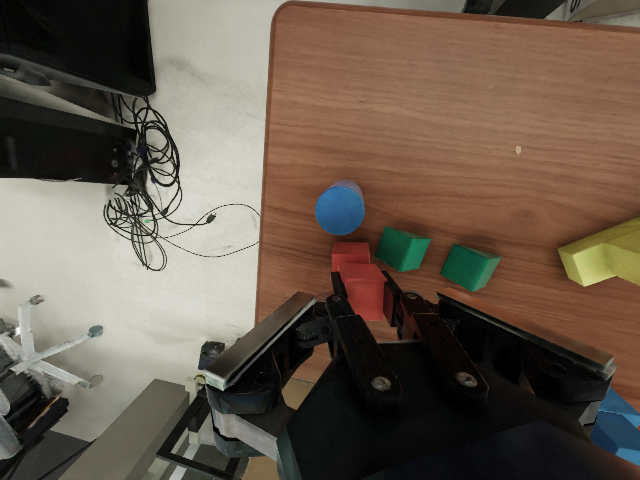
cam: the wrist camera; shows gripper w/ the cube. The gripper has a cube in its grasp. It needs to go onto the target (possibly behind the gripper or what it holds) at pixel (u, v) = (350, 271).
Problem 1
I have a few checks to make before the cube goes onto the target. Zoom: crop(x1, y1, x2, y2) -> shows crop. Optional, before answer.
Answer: crop(310, 240, 410, 340)
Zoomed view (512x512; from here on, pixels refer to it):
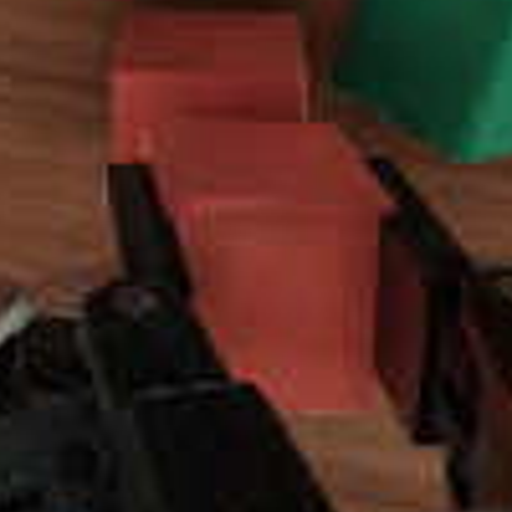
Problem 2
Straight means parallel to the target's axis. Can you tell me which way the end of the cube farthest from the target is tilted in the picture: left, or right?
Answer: Right
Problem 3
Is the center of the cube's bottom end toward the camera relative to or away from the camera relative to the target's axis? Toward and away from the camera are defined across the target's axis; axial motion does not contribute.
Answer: away
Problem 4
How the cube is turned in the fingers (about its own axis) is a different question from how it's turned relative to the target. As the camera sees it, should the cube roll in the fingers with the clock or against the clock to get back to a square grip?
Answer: against the clock
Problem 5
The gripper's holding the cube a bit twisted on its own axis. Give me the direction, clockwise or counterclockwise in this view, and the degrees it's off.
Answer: Clockwise, 4°
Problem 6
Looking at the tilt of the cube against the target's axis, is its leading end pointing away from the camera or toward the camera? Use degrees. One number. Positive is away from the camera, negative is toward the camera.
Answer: 5
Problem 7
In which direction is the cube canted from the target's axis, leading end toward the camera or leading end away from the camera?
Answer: away
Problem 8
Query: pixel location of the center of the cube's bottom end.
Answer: [230, 213]
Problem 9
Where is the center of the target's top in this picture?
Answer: [206, 162]
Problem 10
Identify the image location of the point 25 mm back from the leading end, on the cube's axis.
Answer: [264, 290]
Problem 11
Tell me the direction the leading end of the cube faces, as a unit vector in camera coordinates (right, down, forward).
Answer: [-0.03, -0.23, 0.97]
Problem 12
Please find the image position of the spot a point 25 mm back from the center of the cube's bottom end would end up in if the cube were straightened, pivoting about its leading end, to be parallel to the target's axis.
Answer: [229, 303]
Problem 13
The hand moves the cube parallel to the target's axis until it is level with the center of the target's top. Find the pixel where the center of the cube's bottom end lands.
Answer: [231, 195]
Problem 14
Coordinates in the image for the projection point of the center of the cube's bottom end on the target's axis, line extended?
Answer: [205, 179]
